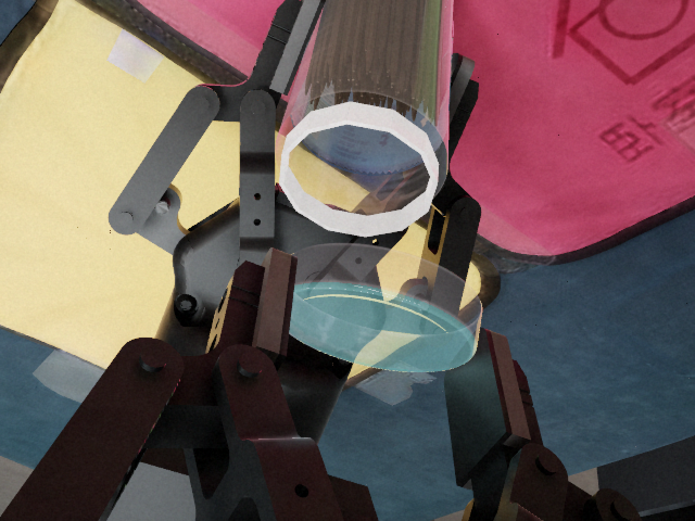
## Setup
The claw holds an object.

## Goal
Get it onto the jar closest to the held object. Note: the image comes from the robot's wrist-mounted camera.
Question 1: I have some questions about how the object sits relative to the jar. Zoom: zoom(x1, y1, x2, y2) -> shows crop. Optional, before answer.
zoom(180, 20, 590, 430)
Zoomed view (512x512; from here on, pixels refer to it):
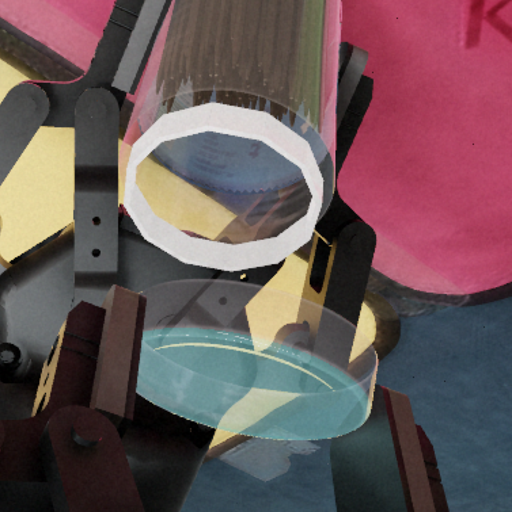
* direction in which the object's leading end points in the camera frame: [0.22, -0.87, 0.43]

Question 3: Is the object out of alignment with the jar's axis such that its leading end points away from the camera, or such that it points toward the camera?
toward

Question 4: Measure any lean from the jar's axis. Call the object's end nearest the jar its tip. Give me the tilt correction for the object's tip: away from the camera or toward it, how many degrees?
Away from the camera, 14°
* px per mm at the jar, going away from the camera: 3.0

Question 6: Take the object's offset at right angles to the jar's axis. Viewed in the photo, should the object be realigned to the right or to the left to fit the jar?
Left

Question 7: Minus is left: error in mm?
10.8 mm
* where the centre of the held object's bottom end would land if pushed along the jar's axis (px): (265, 211)

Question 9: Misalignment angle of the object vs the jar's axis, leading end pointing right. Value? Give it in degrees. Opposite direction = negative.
5
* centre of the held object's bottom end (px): (250, 341)
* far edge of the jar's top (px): (213, 270)
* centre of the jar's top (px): (220, 204)
